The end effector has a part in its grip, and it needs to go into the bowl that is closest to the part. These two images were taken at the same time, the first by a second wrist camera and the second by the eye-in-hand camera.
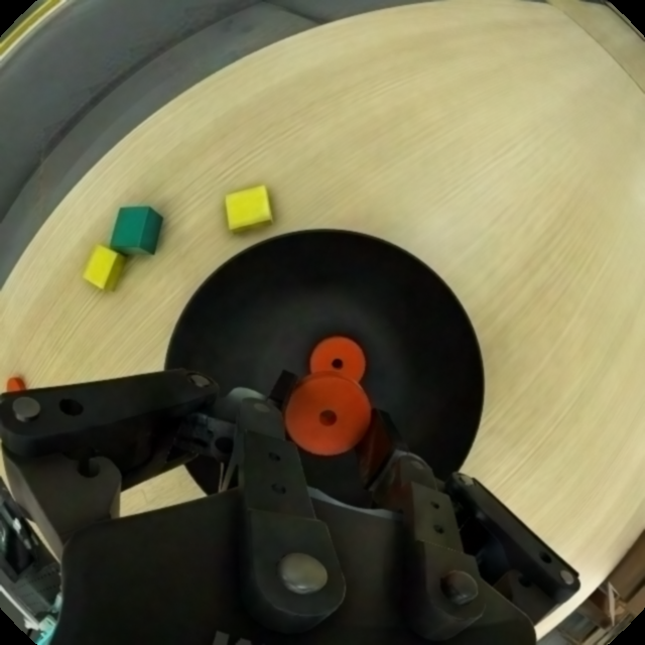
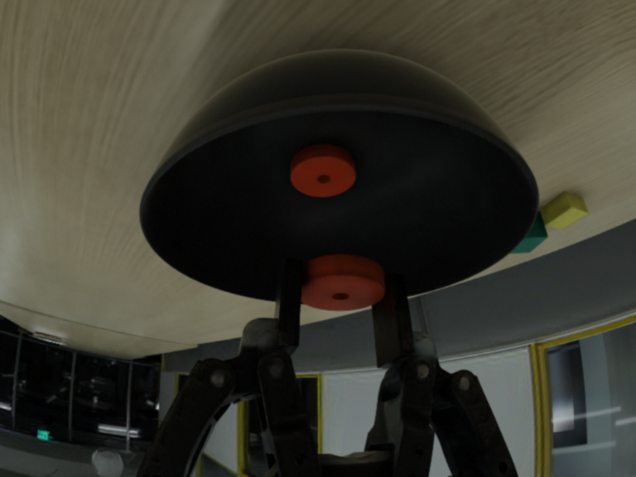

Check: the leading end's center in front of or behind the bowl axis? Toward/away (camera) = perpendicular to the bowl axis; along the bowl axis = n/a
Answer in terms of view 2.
In front
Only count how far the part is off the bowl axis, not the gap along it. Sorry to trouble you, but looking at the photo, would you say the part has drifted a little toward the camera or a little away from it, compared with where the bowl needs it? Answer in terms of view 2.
toward
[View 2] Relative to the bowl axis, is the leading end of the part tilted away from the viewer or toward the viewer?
Away
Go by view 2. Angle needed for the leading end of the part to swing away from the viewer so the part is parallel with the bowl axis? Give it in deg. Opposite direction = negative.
-7
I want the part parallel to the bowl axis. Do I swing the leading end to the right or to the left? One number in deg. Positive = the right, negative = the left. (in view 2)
-1
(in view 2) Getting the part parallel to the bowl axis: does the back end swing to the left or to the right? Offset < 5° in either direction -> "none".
none
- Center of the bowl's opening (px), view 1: [325, 402]
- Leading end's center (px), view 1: [327, 409]
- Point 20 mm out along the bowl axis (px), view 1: [326, 412]
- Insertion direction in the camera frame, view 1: [-0.01, 0.06, 1.00]
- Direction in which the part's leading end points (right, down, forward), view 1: [-0.02, -0.06, 1.00]
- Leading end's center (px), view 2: [340, 274]
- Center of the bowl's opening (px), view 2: [341, 257]
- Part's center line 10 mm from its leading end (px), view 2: [340, 296]
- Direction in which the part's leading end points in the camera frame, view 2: [0.02, -0.84, 0.54]
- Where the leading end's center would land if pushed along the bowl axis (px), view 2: [339, 256]
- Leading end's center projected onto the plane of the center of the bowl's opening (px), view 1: [326, 405]
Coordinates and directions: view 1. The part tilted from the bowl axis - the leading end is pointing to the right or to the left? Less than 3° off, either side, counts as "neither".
neither
